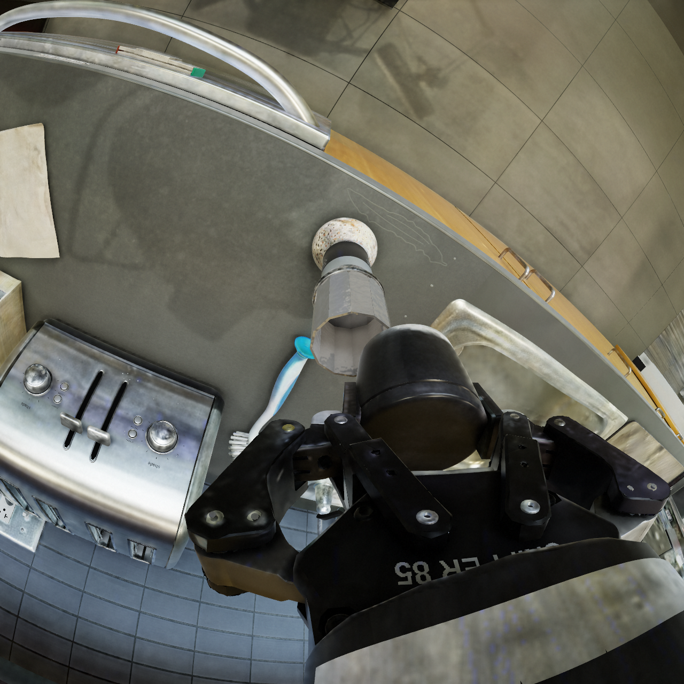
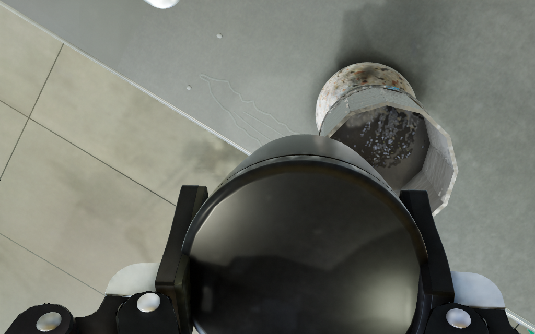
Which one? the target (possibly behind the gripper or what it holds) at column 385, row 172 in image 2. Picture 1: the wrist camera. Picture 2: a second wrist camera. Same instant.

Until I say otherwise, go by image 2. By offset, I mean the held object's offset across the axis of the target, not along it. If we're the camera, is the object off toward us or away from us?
away from us
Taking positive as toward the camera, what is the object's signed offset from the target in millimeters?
-4 mm
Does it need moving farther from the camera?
No.
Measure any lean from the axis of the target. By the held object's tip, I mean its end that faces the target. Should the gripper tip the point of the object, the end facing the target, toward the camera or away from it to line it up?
Away from it
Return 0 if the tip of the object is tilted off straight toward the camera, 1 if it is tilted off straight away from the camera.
0
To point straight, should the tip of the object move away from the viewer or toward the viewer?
away
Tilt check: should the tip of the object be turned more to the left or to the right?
right
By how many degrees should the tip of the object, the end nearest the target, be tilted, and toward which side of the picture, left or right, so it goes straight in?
2.6° to the right
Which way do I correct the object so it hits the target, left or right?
right
